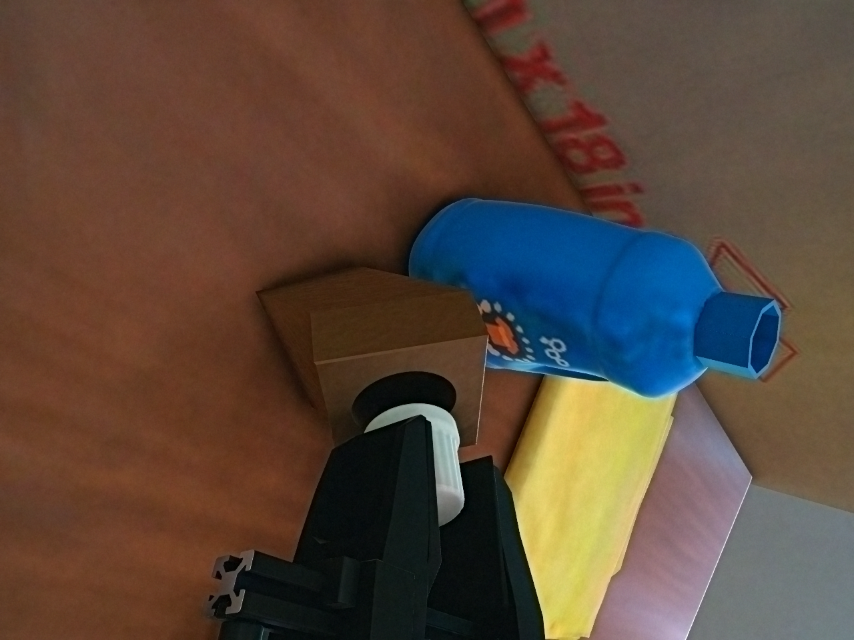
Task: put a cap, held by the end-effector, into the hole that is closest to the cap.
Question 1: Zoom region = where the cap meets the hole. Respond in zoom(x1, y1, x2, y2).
zoom(310, 300, 510, 500)
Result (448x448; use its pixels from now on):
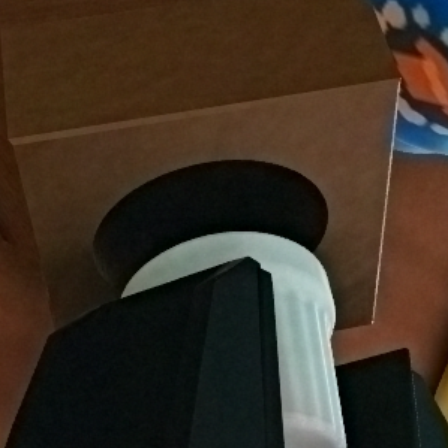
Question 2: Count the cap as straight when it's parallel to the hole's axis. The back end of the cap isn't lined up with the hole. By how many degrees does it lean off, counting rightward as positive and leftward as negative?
-2°
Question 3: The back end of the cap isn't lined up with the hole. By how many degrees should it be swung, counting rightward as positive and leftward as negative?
+2°
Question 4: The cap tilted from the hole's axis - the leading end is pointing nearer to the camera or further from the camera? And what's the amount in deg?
4 degrees further
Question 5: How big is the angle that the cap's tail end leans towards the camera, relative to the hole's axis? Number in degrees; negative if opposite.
4
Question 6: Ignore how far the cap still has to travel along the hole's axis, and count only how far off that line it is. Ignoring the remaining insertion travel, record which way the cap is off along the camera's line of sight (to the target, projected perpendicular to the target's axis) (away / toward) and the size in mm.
Away, 6.2 mm
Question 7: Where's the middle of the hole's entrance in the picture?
(212, 237)
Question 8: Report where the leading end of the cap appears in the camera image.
(223, 296)
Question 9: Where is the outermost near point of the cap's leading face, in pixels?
(209, 229)
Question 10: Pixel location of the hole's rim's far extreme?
(225, 300)
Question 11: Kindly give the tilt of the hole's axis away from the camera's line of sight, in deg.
55
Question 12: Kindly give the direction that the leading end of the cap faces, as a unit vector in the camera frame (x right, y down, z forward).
[-0.17, -0.65, 0.74]
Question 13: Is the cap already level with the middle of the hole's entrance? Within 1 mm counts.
no
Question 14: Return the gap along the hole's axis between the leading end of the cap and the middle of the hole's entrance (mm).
4.6
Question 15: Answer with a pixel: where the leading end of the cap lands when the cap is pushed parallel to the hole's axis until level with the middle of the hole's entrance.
(216, 266)
